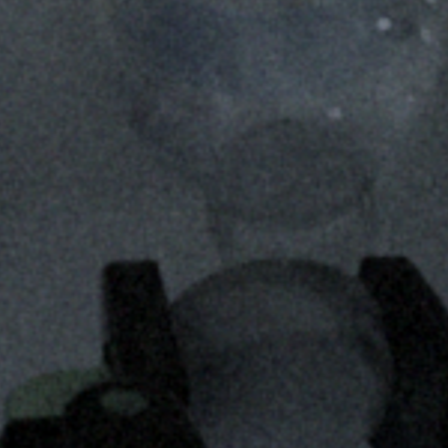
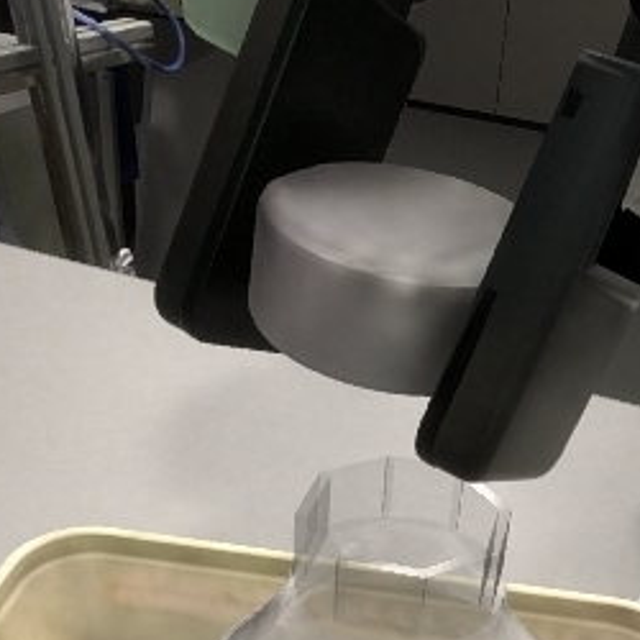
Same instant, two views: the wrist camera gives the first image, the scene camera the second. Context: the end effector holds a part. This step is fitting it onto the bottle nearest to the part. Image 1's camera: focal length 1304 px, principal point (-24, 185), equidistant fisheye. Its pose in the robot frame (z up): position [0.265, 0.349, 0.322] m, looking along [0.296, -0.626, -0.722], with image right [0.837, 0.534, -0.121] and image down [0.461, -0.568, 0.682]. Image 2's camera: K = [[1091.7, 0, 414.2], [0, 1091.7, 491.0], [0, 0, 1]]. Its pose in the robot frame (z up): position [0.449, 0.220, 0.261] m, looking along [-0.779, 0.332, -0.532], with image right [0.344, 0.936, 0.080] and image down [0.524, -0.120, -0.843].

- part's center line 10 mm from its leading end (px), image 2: (407, 234)
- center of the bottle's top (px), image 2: (405, 511)
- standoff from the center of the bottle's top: 20 mm
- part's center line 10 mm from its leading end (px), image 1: (276, 398)
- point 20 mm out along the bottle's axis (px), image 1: (300, 342)
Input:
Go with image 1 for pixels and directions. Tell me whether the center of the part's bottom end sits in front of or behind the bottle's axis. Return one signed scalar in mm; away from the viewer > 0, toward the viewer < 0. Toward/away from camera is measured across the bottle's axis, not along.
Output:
-2
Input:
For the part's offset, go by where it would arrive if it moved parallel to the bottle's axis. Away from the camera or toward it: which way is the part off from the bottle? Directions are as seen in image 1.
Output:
toward
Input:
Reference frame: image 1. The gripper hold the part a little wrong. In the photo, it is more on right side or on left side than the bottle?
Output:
Left side
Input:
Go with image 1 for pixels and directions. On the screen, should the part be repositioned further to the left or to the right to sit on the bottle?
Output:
It should be repositioned further to the right.
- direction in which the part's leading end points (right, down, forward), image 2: [-0.18, 0.80, 0.58]
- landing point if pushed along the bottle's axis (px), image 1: (260, 222)
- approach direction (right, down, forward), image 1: [0.12, -0.68, 0.72]
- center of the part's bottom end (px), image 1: (265, 335)
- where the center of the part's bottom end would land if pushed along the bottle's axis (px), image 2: (378, 491)
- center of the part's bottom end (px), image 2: (391, 325)
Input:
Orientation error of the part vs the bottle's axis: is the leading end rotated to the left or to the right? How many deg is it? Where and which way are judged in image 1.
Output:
6.5 deg left
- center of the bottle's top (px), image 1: (293, 231)
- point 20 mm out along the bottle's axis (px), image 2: (420, 346)
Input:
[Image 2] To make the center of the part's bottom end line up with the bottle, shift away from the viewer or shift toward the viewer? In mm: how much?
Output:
4 mm toward
